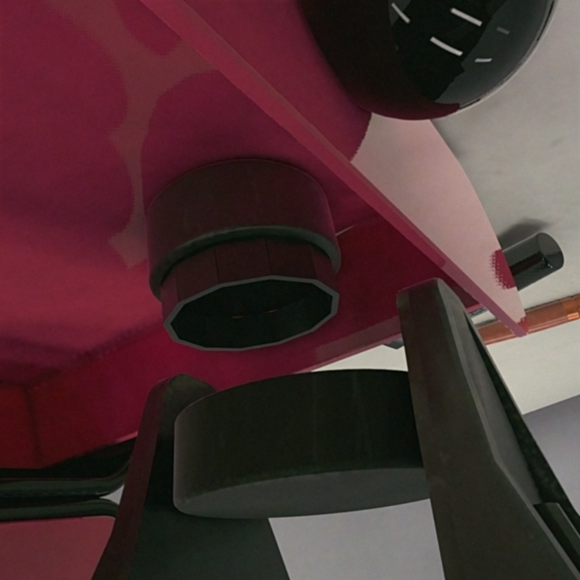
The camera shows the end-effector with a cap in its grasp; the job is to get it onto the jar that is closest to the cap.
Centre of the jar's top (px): (253,318)
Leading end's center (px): (318,416)
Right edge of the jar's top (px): (340,303)
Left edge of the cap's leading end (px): (178,429)
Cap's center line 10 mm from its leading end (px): (324,478)
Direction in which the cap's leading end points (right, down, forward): [-0.08, -0.87, 0.48]
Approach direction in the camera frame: [-0.17, -0.89, 0.43]
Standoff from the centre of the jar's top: 31 mm
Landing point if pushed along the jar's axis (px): (287,260)

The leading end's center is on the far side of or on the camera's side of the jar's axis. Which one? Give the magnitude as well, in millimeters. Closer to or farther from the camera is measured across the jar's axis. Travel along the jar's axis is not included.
Camera's side, 25 mm

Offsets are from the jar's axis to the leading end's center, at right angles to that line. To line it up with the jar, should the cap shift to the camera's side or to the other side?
the other side

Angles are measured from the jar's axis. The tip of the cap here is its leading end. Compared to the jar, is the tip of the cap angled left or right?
Right.

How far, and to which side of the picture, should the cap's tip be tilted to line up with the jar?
5.1° to the left

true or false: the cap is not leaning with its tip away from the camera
false

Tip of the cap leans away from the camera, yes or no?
Yes
